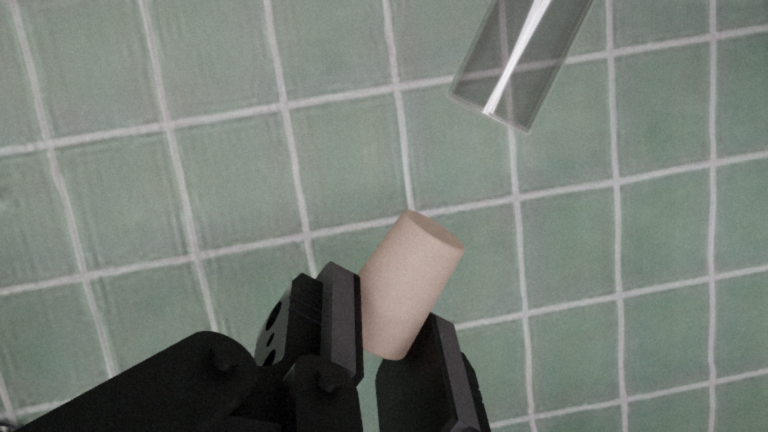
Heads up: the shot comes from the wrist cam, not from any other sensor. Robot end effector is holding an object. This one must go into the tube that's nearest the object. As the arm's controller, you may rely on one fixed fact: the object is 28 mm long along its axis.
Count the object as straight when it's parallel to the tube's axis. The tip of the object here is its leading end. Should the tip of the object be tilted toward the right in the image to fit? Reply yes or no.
no

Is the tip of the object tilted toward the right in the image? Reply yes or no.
yes
